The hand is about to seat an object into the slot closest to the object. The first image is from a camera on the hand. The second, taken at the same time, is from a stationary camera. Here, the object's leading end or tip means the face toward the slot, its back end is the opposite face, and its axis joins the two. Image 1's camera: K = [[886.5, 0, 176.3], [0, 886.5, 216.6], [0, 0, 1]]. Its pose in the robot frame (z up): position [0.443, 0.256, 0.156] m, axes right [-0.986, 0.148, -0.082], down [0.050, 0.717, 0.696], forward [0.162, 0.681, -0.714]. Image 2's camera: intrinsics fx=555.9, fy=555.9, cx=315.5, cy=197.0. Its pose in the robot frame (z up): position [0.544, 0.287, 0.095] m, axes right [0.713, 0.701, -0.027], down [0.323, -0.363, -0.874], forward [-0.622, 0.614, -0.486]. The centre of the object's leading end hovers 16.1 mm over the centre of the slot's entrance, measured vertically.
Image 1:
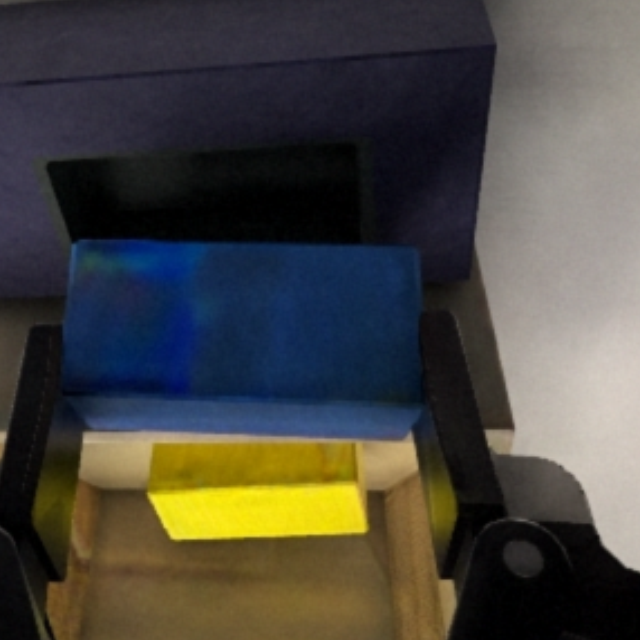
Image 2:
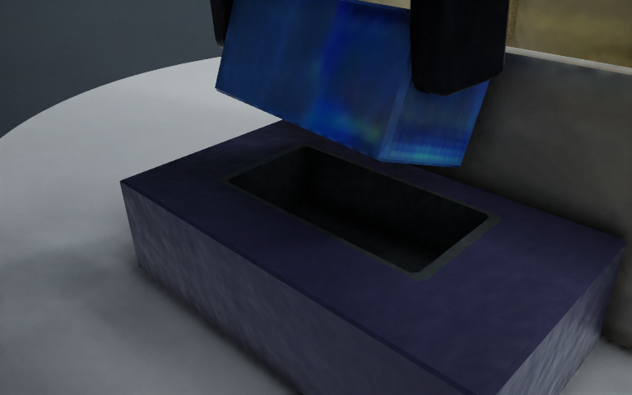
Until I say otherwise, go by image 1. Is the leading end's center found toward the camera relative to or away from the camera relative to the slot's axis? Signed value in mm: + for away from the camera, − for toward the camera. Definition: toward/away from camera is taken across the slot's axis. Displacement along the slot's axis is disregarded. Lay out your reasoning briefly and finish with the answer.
Image 1: leading end at (245, 270), slot at (207, 208)
Image 2: leading end at (328, 126), slot at (349, 197)
Let g be the gap along the axis, d the offset away from image 1's camera, and s the offset to the right in image 1
s ≈ 7.9 mm
In image 1 it looks 10.8 mm out along the axis: 0.69 g + 0.72 d - 0.02 s = 10.8
In image 2 it looks -5.1 mm across the axis (right is positive): 0.77 d - 0.64 s = -5.1
Solving: g = 15.9 mm, d = -0.1 mm
=> -0.1
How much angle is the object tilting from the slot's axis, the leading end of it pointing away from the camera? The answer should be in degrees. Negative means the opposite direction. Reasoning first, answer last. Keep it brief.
If it were straight, the object would be seen about 48° from end-on
It's seen about 69° from end-on
Its back end leans 69 - 48 = 21° away from the camera, so its leading end points toward the camera
=> -21
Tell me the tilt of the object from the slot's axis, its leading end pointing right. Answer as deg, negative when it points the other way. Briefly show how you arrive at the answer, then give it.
Leading end at (245, 270)
20 mm back along its center line: (242, 376)
If it were straight, that would be at (241, 357)
The difference has a component of 2.2 px right
At about 5.8 px/mm, that's 2.2 / 5.8 = 0.4 mm
Its back end leans asin(0.4 / 20) = 1° that way, so its leading end points left
=> -1
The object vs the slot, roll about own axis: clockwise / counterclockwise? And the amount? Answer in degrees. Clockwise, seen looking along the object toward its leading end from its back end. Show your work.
Across its leading end, its midline runs from (87, 267) to (409, 273)
Matched to the slot, that would run from (90, 271) to (410, 269)
So it's rolled about 4° clockwise
=> Clockwise, 4°
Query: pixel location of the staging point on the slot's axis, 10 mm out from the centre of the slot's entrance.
(204, 245)
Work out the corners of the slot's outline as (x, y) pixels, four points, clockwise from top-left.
(43, 161), (361, 141), (362, 253), (78, 265)
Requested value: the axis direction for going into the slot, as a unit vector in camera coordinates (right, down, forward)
[0.08, -0.70, 0.71]
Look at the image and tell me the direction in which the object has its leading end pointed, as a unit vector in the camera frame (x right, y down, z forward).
[0.06, -0.91, 0.41]
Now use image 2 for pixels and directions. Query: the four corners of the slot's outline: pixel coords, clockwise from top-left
(225, 180), (305, 145), (492, 216), (415, 275)
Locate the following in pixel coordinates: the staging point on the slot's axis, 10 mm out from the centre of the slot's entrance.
(349, 159)
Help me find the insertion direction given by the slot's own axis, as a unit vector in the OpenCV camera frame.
[0.03, 0.87, 0.49]
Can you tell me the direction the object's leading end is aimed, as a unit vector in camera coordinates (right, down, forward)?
[-0.26, 0.93, 0.25]
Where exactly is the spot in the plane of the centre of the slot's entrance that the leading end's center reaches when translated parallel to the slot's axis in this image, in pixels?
(329, 185)
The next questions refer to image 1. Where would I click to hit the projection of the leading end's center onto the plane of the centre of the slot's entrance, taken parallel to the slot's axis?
(247, 210)
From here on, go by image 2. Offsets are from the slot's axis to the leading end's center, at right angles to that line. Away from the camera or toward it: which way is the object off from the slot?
away
